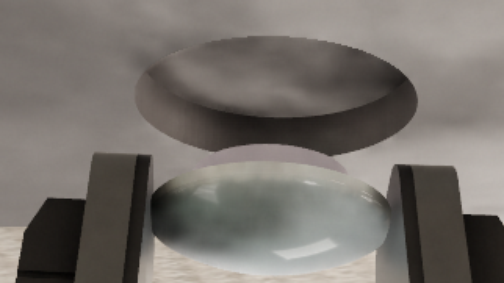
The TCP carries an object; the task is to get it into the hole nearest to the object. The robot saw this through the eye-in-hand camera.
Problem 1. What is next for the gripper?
Swing the object's tail end 3° away from the camera, pivoting on its leading end. Then push it straight in.
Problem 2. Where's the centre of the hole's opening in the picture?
(274, 104)
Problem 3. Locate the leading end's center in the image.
(270, 179)
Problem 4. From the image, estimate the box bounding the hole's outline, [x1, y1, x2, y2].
[133, 36, 417, 159]
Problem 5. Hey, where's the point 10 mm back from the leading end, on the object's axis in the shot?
(267, 255)
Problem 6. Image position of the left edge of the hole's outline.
(134, 100)
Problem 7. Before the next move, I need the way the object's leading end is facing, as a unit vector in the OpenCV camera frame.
[0.05, -0.91, 0.41]
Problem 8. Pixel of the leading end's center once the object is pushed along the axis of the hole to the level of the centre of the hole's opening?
(272, 107)
